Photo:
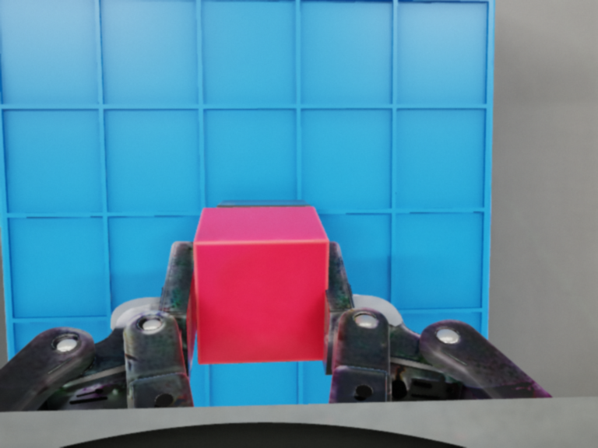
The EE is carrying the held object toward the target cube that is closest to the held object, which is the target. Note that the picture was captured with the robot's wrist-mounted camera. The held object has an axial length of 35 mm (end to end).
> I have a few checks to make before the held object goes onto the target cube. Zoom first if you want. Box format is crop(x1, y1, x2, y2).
crop(180, 160, 370, 350)
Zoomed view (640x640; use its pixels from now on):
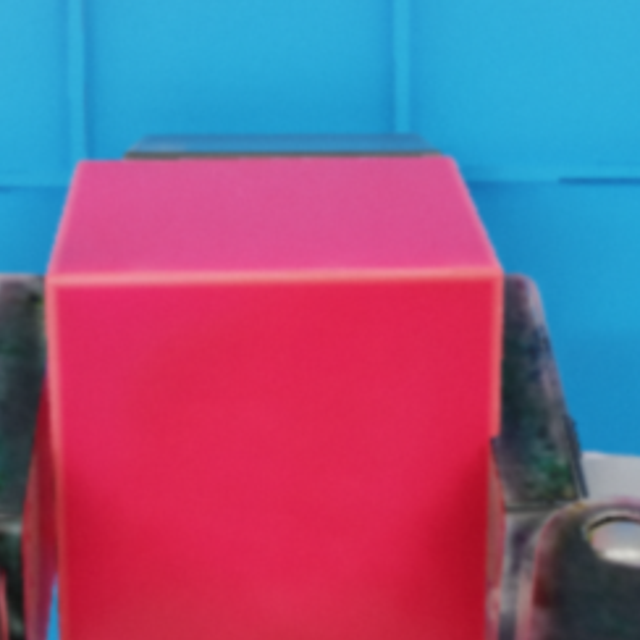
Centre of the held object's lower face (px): (268, 335)
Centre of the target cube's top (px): (284, 310)
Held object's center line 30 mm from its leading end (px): (276, 460)
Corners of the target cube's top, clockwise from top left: (119, 150), (444, 148), (445, 465), (125, 471)
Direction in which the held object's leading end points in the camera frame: [-0.09, -0.28, 0.96]

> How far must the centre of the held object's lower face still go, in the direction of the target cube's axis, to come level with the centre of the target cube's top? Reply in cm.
Can't tell exactly from nearly end-on: roughly 1.90 to 4.20 cm. A side view would help.
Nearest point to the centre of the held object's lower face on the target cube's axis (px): (286, 354)
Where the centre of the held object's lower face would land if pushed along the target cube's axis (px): (268, 293)

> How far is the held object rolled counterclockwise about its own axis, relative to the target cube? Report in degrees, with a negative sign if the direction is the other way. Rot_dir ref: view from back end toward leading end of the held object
0

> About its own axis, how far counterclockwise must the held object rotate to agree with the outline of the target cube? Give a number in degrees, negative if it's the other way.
0

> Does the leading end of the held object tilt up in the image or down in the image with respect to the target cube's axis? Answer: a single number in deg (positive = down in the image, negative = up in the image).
-11

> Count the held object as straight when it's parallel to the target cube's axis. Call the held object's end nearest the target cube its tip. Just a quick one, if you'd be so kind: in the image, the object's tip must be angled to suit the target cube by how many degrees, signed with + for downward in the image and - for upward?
+11°

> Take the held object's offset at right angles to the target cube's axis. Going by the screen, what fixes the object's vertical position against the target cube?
Bring it lower

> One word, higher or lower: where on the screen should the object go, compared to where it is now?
lower

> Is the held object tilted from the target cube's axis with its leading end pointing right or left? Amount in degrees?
Left, 1 degree

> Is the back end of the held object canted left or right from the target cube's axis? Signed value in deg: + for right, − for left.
1
